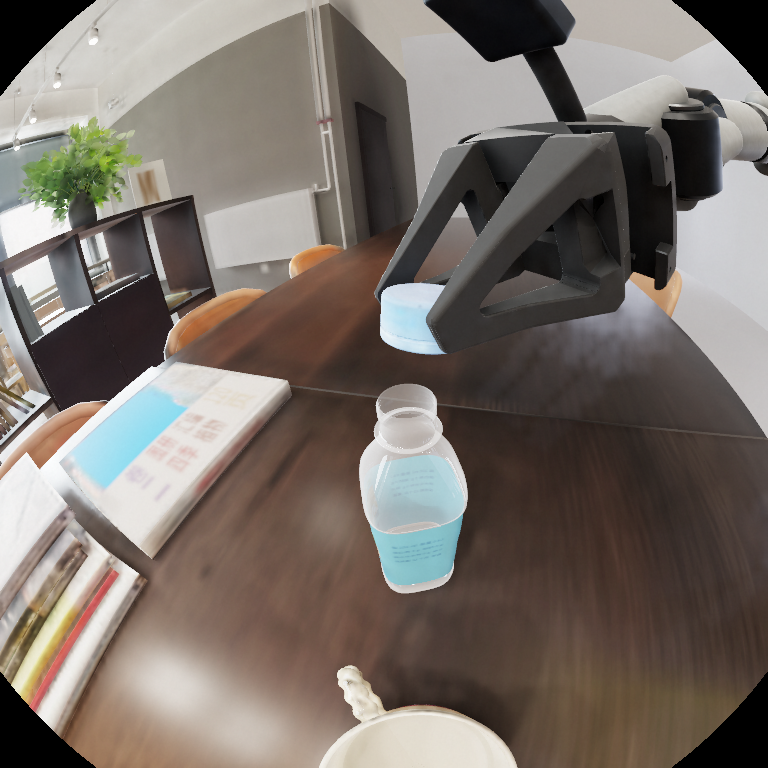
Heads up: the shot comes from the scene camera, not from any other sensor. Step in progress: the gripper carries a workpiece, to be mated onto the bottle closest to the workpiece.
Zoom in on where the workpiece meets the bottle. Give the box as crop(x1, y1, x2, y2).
crop(280, 240, 570, 530)
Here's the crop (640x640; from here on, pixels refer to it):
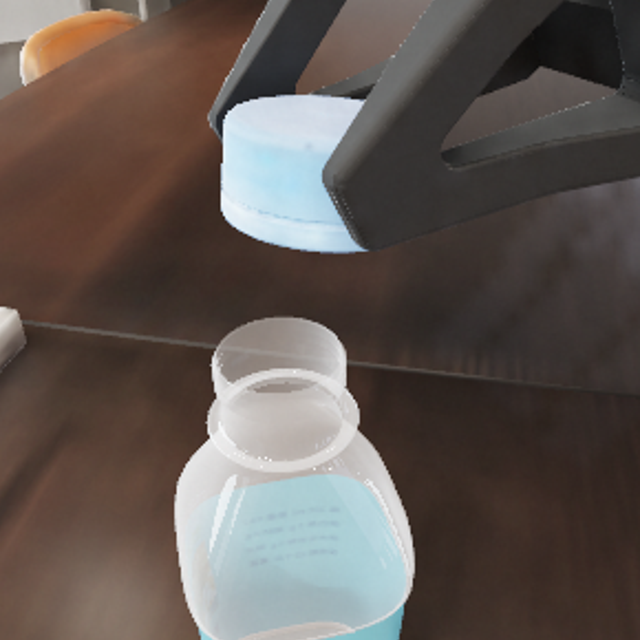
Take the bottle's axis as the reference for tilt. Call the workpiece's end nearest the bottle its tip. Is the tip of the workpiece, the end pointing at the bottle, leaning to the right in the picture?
No
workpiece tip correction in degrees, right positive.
7
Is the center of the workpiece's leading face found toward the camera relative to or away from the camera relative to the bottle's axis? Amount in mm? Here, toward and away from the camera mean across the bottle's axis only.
Toward, 13.1 mm
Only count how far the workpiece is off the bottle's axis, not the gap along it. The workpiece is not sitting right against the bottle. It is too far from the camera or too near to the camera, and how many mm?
Too near to the camera, by 13.1 mm.
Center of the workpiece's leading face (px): (319, 213)
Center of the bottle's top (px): (278, 355)
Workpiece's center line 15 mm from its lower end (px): (326, 119)
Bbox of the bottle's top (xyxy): [211, 317, 346, 399]
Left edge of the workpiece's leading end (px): (221, 208)
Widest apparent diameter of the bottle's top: 135 px
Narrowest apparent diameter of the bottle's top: 81 px
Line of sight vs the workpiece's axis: 69°
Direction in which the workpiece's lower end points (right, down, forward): [-0.02, 0.87, 0.50]
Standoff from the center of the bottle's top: 36.9 mm
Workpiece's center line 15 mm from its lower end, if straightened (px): (315, 121)
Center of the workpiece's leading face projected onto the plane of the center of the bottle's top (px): (325, 395)
